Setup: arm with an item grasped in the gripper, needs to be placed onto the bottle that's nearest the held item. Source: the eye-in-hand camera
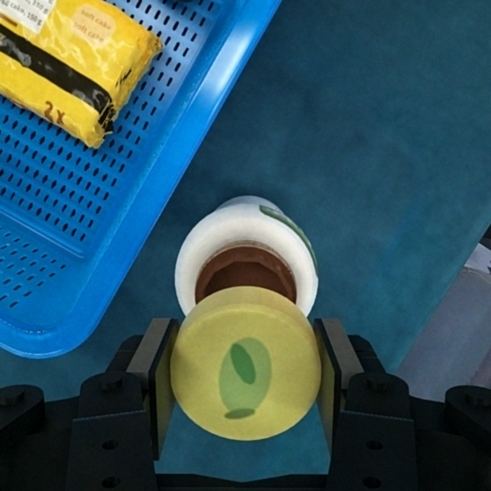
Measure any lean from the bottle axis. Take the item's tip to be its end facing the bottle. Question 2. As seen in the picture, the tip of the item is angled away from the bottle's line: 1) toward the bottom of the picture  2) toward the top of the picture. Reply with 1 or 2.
2
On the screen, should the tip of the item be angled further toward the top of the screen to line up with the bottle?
No
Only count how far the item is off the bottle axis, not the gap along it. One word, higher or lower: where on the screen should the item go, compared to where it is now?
higher
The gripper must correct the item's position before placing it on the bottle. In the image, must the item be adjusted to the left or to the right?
To the left
